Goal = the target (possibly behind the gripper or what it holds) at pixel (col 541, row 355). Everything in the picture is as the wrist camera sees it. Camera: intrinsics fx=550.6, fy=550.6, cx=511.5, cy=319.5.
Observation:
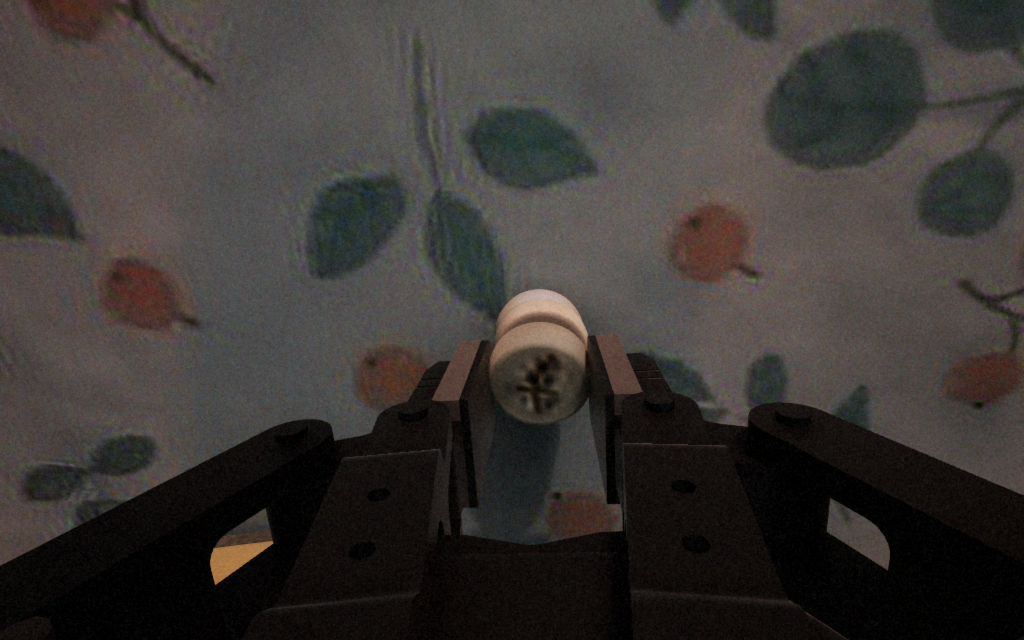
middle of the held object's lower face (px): [539, 362]
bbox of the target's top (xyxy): [494, 310, 588, 396]
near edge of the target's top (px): [541, 310]
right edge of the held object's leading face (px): [589, 362]
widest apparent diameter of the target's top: 94 px
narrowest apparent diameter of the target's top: 85 px
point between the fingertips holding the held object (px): [539, 387]
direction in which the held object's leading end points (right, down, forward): [0.05, -0.48, 0.87]
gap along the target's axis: 3.8 mm
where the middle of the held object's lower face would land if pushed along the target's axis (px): [540, 355]
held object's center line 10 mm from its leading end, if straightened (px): [539, 381]

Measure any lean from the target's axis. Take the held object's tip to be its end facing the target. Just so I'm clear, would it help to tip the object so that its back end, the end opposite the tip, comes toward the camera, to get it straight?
Yes

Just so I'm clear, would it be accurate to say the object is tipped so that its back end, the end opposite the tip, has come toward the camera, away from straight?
No
